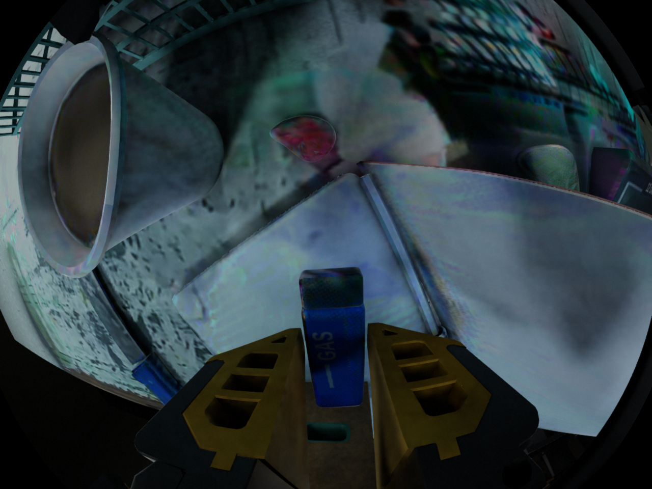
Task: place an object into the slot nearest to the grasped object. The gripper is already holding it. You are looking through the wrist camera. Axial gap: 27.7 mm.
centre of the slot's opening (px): (325, 432)
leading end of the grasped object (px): (339, 401)
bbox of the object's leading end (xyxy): [316, 392, 362, 409]
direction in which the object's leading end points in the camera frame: [0.07, 0.95, 0.29]
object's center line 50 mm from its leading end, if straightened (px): (336, 315)
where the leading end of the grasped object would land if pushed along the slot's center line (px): (340, 428)
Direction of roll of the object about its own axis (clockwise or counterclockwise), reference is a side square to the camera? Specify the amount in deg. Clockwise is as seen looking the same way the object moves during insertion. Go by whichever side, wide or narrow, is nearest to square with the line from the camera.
clockwise, 1 degree
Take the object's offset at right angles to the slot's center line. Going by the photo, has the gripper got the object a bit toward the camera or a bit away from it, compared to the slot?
A bit away from the camera, 1.7 mm.
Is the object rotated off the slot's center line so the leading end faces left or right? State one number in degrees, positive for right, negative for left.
+1
